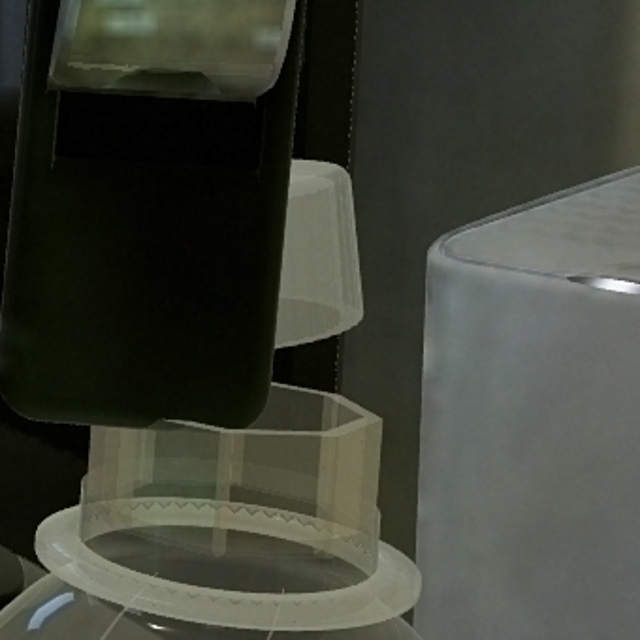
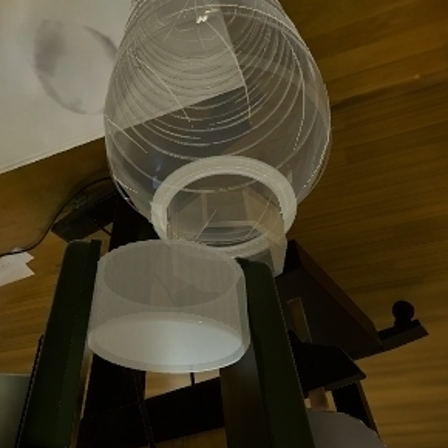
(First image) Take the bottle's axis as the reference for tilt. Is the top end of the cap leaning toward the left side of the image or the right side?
Left side
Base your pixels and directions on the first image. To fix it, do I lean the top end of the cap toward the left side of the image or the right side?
Right side
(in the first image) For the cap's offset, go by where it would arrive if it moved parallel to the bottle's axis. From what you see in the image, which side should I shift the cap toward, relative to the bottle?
The right
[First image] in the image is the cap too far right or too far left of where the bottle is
too far left
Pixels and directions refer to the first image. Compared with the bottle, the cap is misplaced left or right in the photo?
Left
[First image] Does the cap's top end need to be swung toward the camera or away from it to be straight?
The top end needs to be swung away from the camera.
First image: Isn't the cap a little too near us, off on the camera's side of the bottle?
No
